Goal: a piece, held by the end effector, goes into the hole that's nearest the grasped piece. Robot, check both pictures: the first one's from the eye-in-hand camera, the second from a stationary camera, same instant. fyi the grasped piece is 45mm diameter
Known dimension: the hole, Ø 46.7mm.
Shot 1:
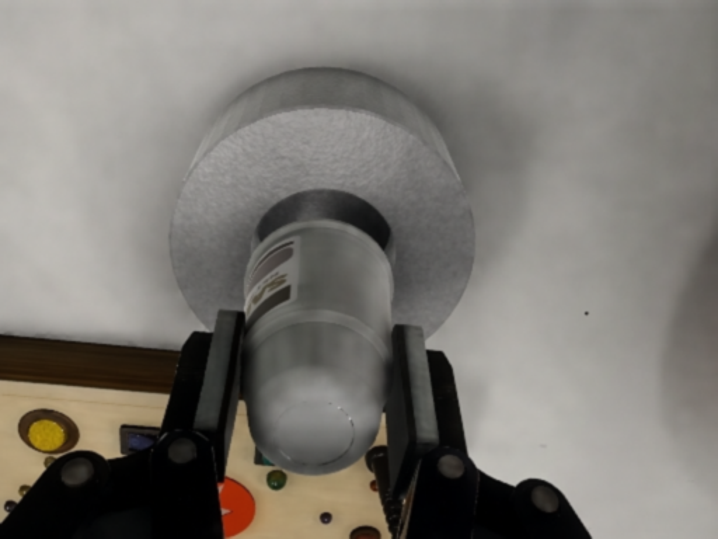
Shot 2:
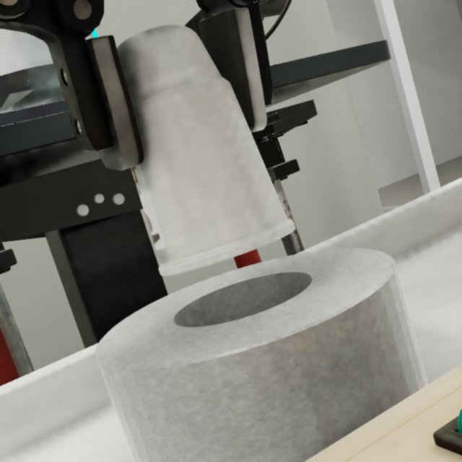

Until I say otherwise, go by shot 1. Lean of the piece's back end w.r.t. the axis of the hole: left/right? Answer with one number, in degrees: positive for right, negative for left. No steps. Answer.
1
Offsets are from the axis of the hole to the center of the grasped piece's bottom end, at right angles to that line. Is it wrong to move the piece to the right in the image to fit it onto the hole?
No
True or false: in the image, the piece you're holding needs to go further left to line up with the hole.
False
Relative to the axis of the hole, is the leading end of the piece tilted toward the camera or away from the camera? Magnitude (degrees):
away, 5 deg
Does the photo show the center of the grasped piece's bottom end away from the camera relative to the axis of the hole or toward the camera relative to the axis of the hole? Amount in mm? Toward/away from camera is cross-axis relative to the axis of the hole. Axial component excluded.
away, 2 mm
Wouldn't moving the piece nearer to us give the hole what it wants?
Yes
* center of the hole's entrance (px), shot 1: (323, 255)
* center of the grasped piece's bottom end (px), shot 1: (319, 286)
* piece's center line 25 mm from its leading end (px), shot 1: (318, 328)
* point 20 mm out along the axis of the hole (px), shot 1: (322, 287)
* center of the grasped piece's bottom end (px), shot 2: (228, 252)
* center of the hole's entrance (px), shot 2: (242, 297)
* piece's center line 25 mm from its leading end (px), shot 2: (202, 177)
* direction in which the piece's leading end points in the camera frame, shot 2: [0.33, 0.94, 0.05]
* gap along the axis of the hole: 16 mm
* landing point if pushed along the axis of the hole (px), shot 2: (243, 299)
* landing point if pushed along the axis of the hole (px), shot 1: (320, 261)
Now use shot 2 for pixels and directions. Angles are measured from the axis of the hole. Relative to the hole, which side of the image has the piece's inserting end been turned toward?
Right
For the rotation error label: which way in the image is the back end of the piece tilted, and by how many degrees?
Left, 2°
